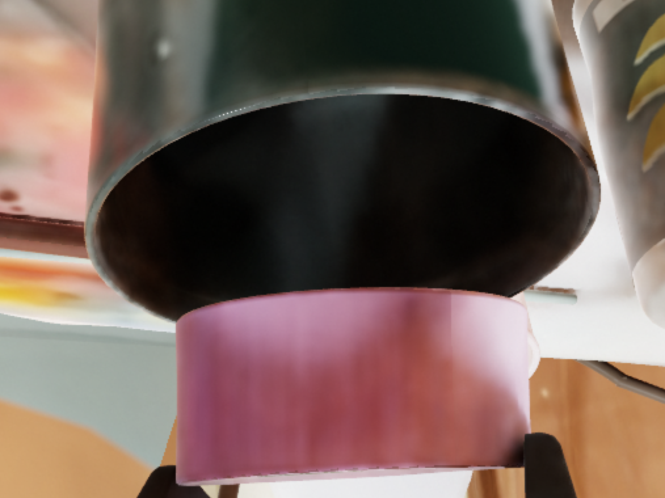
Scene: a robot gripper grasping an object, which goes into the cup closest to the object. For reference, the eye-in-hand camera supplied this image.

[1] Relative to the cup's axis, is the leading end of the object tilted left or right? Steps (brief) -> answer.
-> Leading end at [349, 321]
10 mm back along its center line: [353, 402]
If it were straight, that would be at [357, 398]
The difference has a component of 4.5 px left
At about 8.37 px/mm, that's 4.5 / 8.37 = 0.5 mm
Its rear end leans asin(0.5 / 10) = 3° that way, so its leading end points right
Answer: Right
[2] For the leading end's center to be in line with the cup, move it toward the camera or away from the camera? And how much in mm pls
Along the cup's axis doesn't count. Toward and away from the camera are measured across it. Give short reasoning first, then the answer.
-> Leading end at [349, 321], cup at [344, 245]
Gap along the axis ≈ 11.8 mm
Pushed straight in, it lands at [341, 236]
Its miss has a component of 9.5 px toward the camera
Scale that way ≈ 3.74 px/mm
Offset = 9.5 / 3.74 = 2.5 mm
Answer: Away, 2.5 mm
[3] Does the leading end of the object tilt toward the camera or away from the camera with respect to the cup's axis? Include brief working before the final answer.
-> If it were straight, the object would be seen about 66° from end-on
It's seen about 80° from end-on
Its rear end leans 80 - 66 = 14° away from the camera, so its leading end points toward the camera
Answer: Toward
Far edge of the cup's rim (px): [353, 338]
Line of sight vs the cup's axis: 62°
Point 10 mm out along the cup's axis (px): [351, 316]
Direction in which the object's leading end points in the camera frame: [-0.04, -0.99, 0.14]
